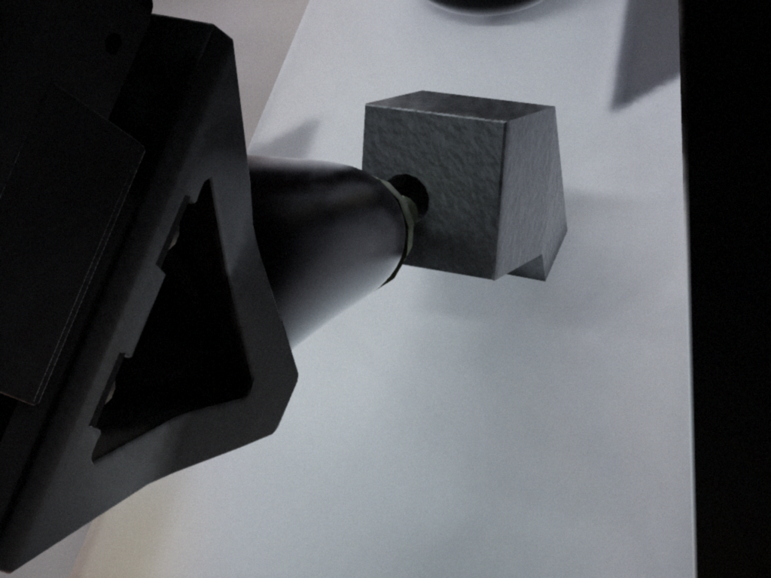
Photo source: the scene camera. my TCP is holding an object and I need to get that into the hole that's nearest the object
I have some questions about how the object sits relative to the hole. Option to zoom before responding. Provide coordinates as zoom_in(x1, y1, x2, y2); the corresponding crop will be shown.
zoom_in(330, 140, 480, 290)
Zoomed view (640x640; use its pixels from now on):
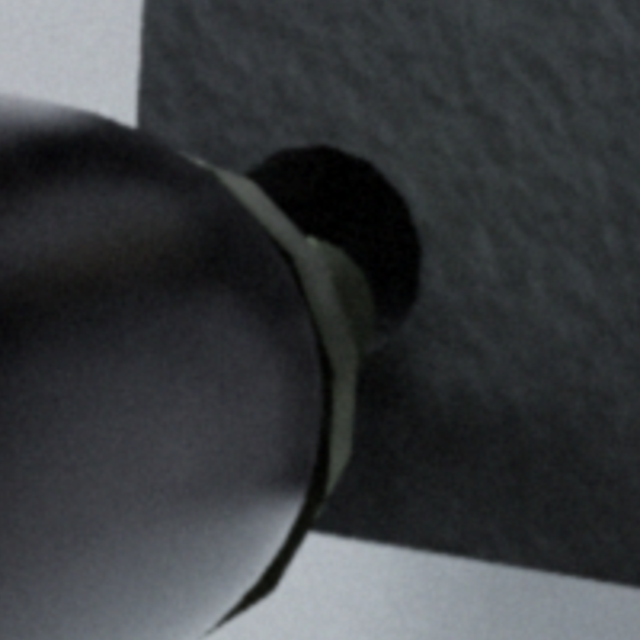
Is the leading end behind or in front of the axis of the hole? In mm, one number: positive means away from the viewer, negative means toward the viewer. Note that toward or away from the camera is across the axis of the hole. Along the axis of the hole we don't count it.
1.2
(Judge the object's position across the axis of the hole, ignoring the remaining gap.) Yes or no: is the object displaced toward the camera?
No
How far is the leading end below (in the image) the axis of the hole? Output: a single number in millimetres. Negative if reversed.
2.6
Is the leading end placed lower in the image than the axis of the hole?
yes
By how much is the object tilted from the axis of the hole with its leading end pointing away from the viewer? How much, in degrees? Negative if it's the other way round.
-1.2
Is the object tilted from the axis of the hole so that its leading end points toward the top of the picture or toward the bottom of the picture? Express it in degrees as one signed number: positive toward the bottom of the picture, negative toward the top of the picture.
-0.7
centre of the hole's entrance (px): (319, 255)
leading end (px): (308, 311)
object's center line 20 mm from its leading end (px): (142, 382)
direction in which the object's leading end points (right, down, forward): [0.45, -0.23, 0.87]
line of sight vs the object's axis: 28.3°
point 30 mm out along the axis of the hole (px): (73, 348)
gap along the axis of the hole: 1.5 mm
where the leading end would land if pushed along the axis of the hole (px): (319, 306)
